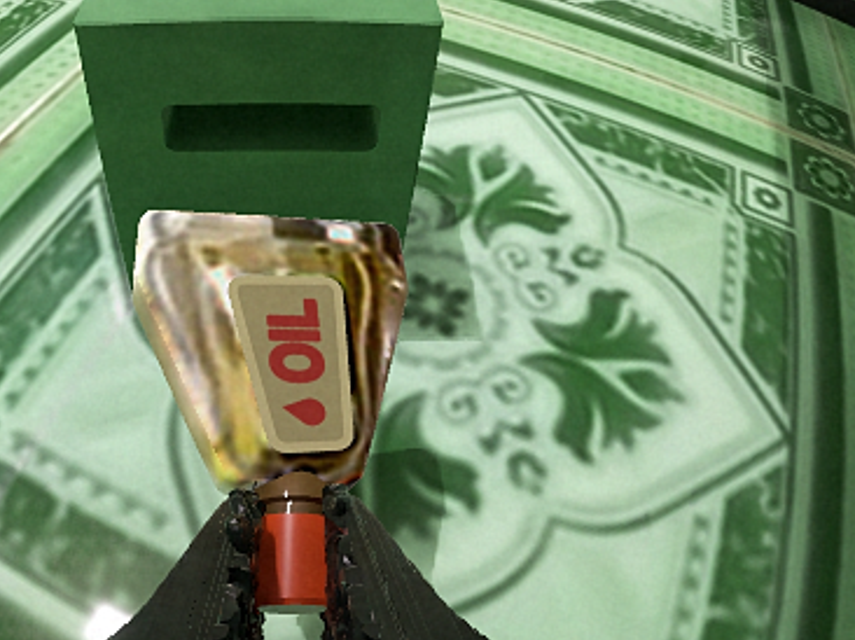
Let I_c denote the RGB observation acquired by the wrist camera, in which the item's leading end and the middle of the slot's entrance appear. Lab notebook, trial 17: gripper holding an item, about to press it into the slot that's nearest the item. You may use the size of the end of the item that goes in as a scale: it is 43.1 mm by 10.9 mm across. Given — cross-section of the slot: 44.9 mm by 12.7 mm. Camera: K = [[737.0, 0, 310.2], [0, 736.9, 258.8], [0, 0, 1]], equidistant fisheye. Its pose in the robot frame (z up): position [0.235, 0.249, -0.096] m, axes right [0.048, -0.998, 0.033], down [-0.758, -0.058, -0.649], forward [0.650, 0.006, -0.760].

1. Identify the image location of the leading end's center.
(268, 230)
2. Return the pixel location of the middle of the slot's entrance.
(270, 127)
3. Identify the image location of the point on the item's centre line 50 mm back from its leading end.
(299, 536)
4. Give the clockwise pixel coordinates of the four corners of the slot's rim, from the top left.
(159, 104), (382, 104), (376, 151), (165, 151)
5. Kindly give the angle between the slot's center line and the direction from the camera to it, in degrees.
39 degrees
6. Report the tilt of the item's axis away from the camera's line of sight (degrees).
54 degrees
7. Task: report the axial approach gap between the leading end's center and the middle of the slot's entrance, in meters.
0.0363 m
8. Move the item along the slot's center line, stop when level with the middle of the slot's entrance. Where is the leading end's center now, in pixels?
(270, 97)
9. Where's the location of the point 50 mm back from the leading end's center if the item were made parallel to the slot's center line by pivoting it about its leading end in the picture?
(268, 525)
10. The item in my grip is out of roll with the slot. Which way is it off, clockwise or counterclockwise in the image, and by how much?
Clockwise, by 11°.
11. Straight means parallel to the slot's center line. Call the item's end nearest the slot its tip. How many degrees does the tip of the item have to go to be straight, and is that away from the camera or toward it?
7°, away from the camera
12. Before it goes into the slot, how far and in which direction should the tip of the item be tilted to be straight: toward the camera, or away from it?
7° away from the camera
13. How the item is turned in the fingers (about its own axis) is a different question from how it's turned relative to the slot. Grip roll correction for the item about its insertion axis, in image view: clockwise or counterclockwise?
counterclockwise
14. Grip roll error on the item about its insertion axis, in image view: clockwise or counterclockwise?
clockwise
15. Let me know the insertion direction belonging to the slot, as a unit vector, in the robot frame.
[1.00, 0.08, 0.00]
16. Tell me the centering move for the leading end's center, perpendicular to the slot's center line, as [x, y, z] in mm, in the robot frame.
[0.0, -0.1, -7.9]
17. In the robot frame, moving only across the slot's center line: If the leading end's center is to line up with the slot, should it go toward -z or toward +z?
-z
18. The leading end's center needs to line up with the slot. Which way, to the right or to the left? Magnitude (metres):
Right, 0.0002 m
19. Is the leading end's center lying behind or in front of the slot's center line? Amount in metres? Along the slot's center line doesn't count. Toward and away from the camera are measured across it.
In front, 0.0079 m
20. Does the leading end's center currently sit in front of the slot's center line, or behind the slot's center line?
In front
